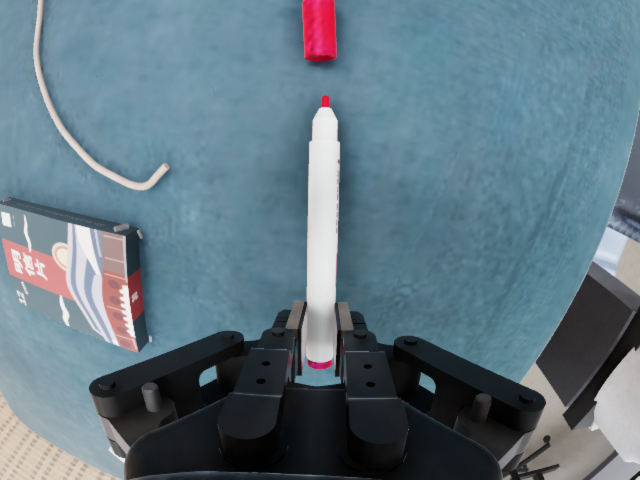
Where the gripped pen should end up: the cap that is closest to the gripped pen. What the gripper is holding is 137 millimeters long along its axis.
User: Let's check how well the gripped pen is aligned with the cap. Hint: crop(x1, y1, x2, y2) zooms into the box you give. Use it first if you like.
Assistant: crop(260, 40, 380, 160)
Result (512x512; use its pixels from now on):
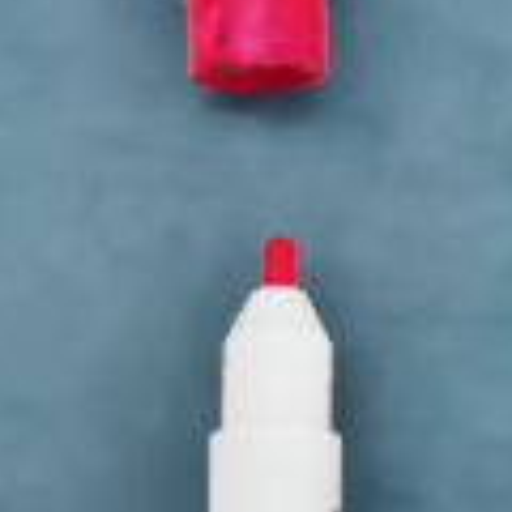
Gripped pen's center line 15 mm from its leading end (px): (277, 360)
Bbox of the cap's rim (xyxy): [200, 67, 319, 89]
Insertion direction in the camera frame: [-0.04, -0.93, -0.38]
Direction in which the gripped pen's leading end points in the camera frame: [0.02, -0.99, -0.11]
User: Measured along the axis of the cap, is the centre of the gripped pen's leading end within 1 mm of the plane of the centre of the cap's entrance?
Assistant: No
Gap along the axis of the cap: 19.2 mm
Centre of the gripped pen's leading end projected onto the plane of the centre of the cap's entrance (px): (273, 78)
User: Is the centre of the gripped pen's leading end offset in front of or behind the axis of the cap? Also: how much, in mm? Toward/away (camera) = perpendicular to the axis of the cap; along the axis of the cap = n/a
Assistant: Hard to tell from this view: somewhere between 3.0 mm in front and 9.0 mm behind. A closer look or another angle would help.
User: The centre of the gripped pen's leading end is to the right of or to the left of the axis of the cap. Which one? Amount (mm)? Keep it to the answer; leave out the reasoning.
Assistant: 1.6 mm right
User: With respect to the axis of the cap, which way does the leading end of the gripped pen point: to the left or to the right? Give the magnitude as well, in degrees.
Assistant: 3° right
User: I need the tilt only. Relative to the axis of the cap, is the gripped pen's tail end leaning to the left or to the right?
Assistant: Left
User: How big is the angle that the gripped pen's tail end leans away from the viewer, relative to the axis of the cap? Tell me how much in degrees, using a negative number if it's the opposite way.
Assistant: -16
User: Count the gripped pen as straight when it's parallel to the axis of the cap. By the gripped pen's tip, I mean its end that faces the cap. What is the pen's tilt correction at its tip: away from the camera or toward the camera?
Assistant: The tip needs 16° toward the camera.
